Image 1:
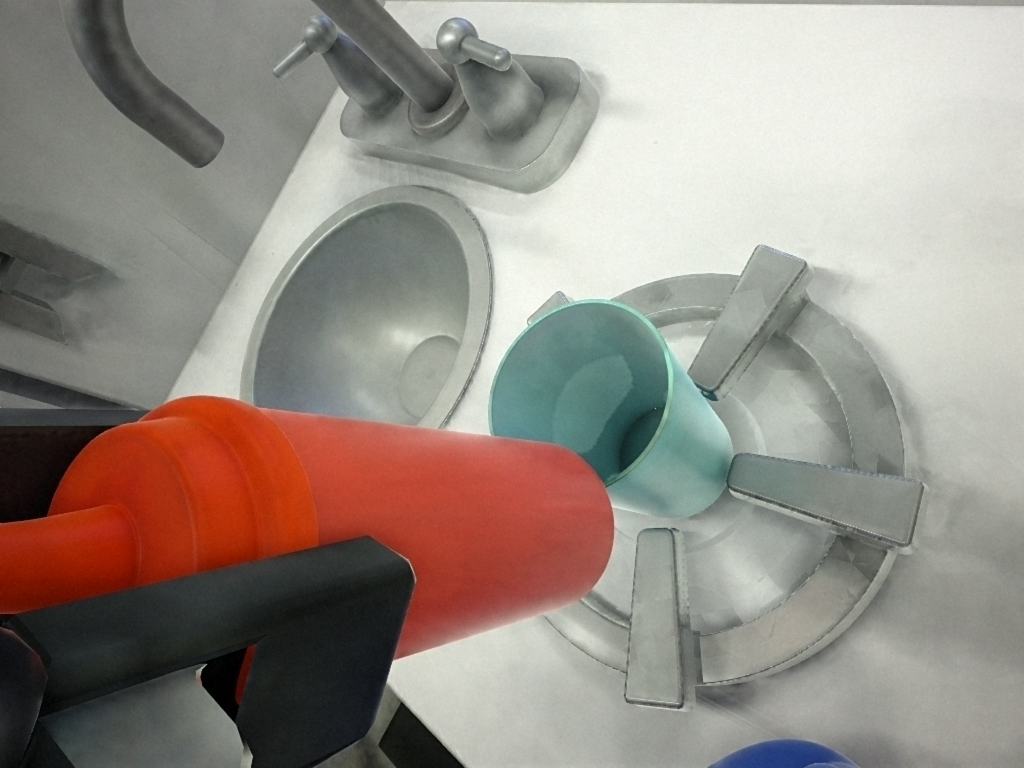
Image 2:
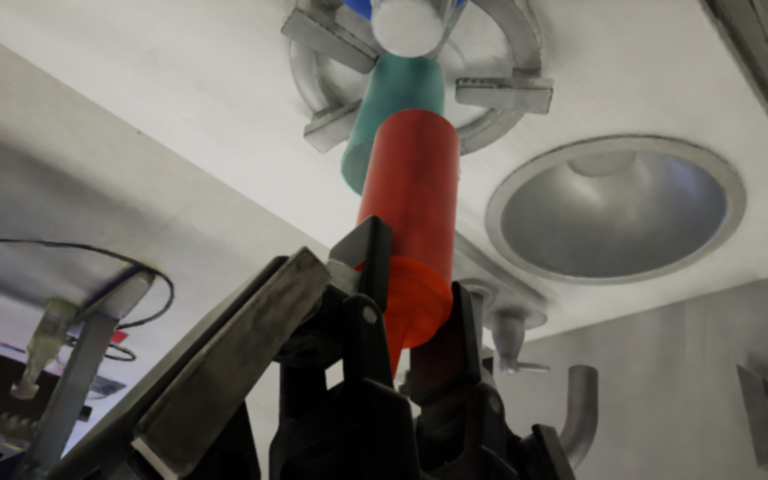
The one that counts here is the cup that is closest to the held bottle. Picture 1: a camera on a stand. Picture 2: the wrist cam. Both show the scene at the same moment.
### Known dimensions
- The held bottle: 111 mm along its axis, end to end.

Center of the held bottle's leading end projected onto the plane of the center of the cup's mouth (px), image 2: [419, 128]
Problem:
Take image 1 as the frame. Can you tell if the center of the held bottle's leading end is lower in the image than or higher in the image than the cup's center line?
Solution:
Lower
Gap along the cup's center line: 9.5 mm
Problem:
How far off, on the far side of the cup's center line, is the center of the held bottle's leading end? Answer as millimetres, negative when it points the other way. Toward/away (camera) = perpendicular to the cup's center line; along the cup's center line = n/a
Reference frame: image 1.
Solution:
-12.9
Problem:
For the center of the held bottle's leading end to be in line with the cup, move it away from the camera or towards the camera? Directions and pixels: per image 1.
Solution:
Away
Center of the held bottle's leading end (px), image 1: [539, 524]
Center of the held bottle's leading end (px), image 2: [417, 144]
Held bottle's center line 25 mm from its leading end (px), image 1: [476, 529]
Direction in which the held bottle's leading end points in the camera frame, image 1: [0.49, 0.14, 0.86]
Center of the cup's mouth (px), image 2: [393, 174]
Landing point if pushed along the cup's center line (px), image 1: [560, 531]
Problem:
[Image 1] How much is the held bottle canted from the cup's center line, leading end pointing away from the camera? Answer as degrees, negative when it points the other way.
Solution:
8
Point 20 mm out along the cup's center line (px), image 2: [388, 208]
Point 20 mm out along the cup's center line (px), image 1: [529, 365]
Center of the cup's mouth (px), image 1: [573, 393]
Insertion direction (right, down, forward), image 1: [0.54, 0.32, 0.78]
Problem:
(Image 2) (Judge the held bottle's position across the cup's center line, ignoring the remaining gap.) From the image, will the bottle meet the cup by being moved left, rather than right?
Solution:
Yes
